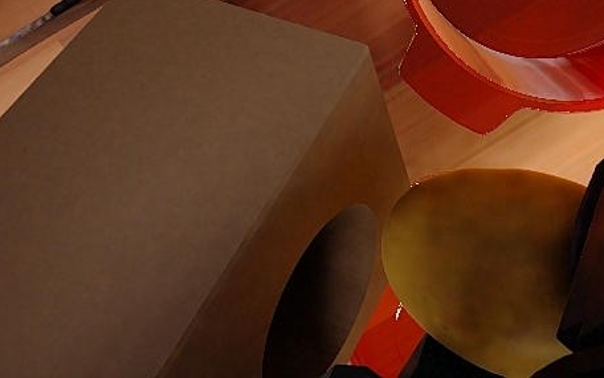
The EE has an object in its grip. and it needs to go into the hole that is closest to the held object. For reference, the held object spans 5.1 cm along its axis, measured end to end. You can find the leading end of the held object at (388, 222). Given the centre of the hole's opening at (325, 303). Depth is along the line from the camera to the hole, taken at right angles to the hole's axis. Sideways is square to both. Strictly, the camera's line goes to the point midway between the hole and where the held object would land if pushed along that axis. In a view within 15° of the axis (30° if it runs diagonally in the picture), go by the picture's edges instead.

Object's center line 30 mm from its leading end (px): (554, 281)
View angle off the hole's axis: 68.2°
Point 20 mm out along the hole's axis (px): (431, 347)
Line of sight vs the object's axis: 74.8°
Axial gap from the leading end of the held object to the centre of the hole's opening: 5.4 mm
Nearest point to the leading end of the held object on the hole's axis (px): (353, 314)
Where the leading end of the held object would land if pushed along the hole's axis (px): (361, 212)
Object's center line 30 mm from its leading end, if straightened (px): (552, 284)
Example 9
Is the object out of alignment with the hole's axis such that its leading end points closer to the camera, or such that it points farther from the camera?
Closer
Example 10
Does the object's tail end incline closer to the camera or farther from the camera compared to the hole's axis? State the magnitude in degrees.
Farther, 4.6°
